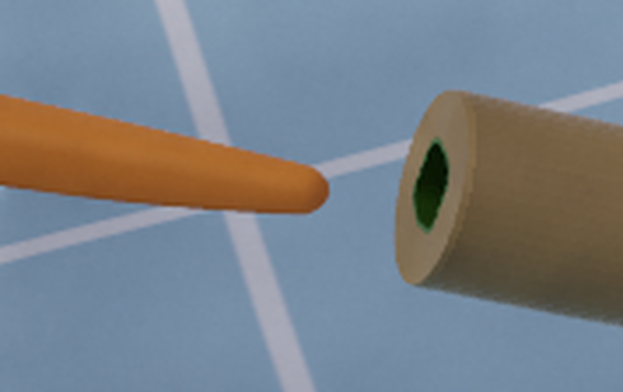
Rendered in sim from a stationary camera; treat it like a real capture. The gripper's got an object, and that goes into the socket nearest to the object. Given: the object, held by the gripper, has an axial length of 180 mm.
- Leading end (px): (329, 195)
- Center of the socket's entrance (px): (430, 186)
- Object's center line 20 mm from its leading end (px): (76, 150)
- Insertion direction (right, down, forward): [0.88, 0.21, 0.43]
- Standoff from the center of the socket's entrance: 7.7 mm
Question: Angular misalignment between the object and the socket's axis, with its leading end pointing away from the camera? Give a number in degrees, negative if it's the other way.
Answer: -12
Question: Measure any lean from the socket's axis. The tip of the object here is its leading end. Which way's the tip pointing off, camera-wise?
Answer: Toward the camera.
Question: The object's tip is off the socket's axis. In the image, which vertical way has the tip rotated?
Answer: Up
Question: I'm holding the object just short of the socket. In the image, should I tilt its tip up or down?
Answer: Down
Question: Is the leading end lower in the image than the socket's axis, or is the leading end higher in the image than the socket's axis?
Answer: Lower
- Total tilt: 12°
